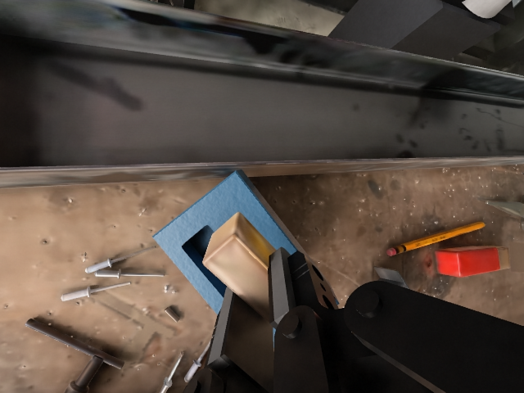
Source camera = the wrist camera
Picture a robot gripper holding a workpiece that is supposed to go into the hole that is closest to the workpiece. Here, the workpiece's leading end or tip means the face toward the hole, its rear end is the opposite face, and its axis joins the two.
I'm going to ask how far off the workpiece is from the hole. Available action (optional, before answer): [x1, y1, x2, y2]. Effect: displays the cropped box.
[130, 100, 410, 380]
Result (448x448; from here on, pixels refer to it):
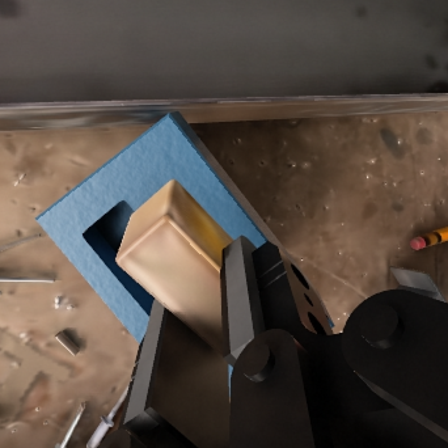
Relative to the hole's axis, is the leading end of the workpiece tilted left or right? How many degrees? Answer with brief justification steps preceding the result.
Leading end at (221, 266)
10 mm back along its center line: (223, 289)
If it were straight, that would be at (221, 282)
The difference has a component of 3.7 px right
At about 3.84 px/mm, that's 3.7 / 3.84 = 1.0 mm
Its rear end leans asin(1.0 / 10) = 6° that way, so its leading end points left
Final answer: 6 degrees left
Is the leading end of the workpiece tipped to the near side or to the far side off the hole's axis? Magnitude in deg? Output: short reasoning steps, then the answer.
If it were straight, the workpiece would be seen about 23° from end-on
It's seen about 35° from end-on
Its rear end leans 35 - 23 = 12° to the far side, so its leading end points to the near side
Final answer: 12 degrees to the near side
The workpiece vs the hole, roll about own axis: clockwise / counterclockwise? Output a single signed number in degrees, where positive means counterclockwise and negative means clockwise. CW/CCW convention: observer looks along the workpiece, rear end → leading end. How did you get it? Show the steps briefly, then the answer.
Across its leading end, its midline runs from (198, 283) to (245, 249)
Matched to the hole, that would run from (198, 282) to (246, 250)
So it's rolled about 2° counterclockwise
Final answer: 2
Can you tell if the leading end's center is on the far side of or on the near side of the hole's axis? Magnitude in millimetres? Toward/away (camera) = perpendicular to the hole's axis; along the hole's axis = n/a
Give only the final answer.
23.4 mm to the near side
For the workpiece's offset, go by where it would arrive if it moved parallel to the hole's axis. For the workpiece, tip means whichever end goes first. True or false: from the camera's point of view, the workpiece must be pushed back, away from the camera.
True
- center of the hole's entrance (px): (156, 283)
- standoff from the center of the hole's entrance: 27.8 mm
